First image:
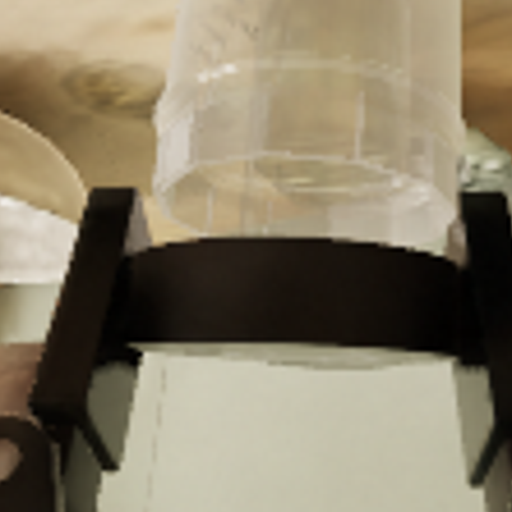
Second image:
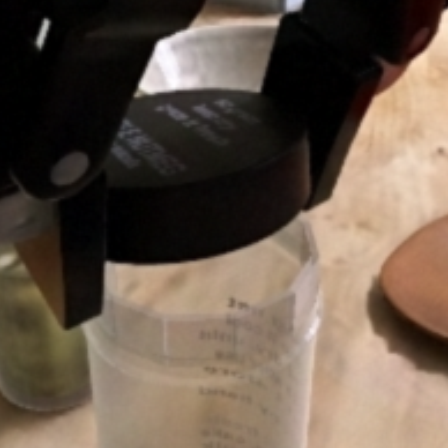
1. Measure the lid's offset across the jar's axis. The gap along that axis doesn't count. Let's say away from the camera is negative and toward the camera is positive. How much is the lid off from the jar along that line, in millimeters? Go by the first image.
-8.3 mm

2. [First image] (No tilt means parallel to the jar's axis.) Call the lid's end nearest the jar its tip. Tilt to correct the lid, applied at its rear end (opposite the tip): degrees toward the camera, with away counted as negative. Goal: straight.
7°

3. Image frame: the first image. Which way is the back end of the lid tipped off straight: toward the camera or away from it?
The back end is tipped away from the camera.

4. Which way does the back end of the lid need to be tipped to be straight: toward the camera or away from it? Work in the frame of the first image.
The back end needs to be tipped toward the camera.
